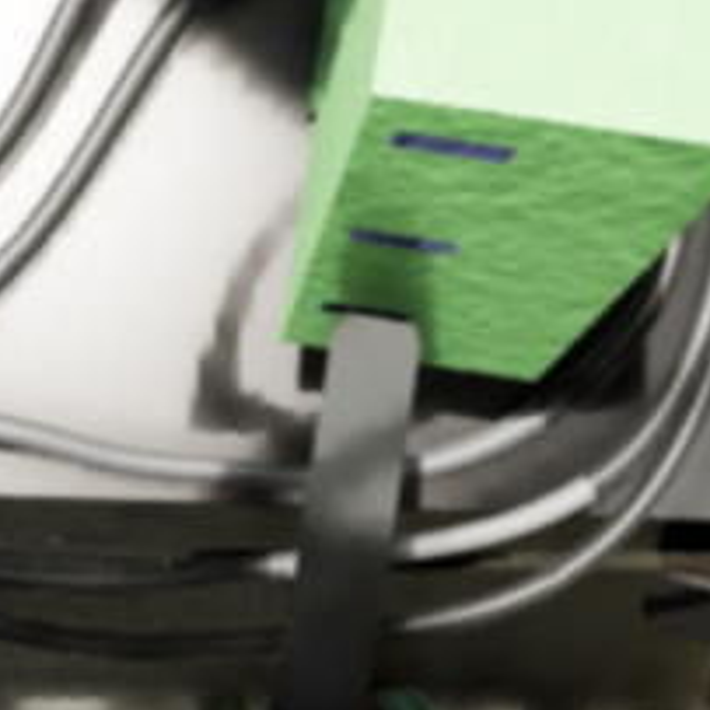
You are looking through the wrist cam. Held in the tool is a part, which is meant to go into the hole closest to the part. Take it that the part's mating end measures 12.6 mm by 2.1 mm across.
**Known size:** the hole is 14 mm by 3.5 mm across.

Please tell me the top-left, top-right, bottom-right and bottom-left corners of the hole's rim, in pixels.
(357, 229), (454, 243), (447, 254), (353, 239)
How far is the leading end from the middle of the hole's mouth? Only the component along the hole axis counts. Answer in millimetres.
13.5 mm
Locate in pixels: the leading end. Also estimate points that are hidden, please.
(380, 319)
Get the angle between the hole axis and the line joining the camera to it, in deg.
64°
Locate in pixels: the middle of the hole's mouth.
(403, 241)
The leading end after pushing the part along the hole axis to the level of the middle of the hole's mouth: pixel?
(394, 228)
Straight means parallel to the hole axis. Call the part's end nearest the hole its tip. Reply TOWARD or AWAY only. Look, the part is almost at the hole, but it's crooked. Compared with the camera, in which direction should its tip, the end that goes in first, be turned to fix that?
TOWARD
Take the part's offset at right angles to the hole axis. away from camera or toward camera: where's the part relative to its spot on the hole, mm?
toward camera, 3.9 mm
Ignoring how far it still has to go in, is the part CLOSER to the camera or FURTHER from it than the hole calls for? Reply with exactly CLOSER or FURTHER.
CLOSER
